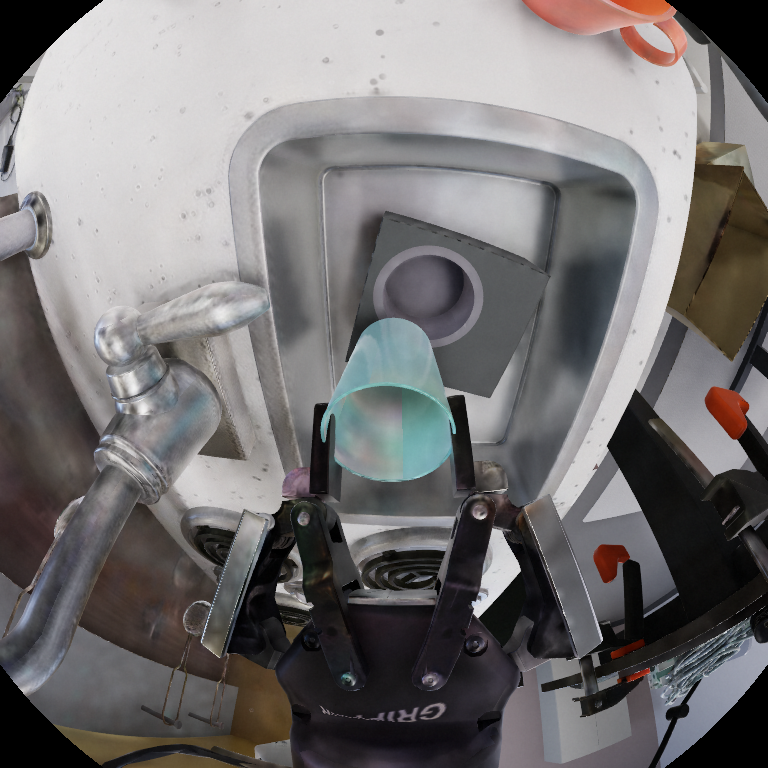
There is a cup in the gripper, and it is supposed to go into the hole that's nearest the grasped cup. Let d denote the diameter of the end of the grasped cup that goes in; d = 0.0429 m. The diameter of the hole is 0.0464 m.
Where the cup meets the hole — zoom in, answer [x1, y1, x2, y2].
[240, 220, 540, 520]
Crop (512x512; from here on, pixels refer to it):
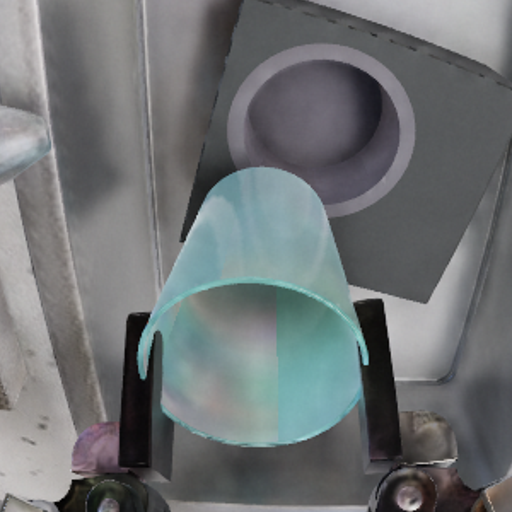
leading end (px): [262, 223]
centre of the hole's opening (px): [322, 135]
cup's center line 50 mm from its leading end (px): [257, 325]
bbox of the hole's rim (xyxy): [243, 59, 399, 204]
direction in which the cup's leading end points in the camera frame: [0.05, -0.55, 0.84]
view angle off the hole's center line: 20 degrees
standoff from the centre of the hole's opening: 5.6 mm
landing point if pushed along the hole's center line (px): [263, 215]
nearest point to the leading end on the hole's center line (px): [324, 142]
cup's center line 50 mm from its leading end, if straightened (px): [259, 328]
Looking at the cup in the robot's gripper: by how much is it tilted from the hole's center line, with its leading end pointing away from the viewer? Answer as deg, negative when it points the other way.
1
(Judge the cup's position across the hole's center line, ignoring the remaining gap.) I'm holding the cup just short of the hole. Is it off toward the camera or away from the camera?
It's off away from the camera.
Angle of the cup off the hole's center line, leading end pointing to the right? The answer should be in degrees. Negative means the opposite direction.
0
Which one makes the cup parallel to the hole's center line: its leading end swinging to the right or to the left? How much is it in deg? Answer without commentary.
0 degrees
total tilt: 1 degree
